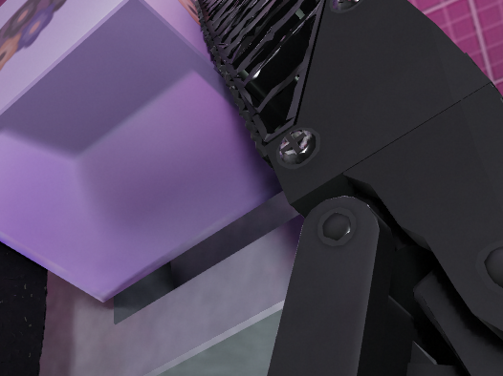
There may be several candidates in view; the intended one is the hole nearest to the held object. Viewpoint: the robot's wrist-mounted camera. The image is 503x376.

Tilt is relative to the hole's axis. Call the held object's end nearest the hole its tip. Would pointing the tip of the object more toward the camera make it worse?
No
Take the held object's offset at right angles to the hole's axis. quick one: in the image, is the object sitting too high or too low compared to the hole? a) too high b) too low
b
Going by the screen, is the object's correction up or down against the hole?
The correction is up on the screen.
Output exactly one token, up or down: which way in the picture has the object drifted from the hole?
down
